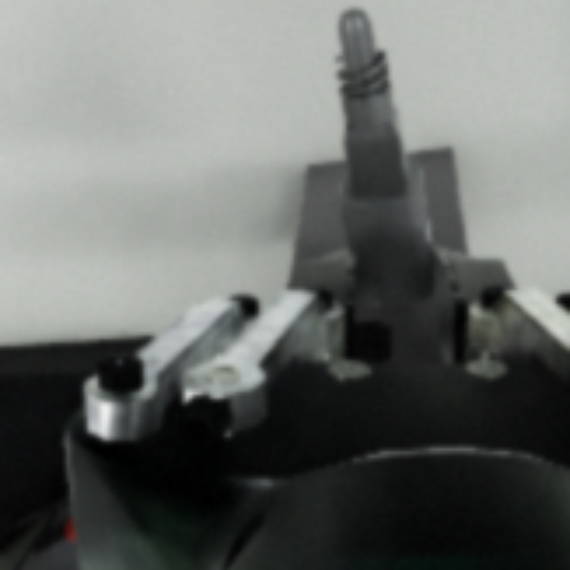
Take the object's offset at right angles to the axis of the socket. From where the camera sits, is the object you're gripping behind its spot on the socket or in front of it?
Behind
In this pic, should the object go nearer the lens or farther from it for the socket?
Nearer
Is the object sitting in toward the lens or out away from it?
out
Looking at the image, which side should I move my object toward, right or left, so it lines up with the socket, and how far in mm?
Left, 13 mm
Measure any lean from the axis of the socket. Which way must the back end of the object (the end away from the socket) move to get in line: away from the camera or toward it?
Away from the camera
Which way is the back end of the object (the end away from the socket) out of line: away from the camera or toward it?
Toward it
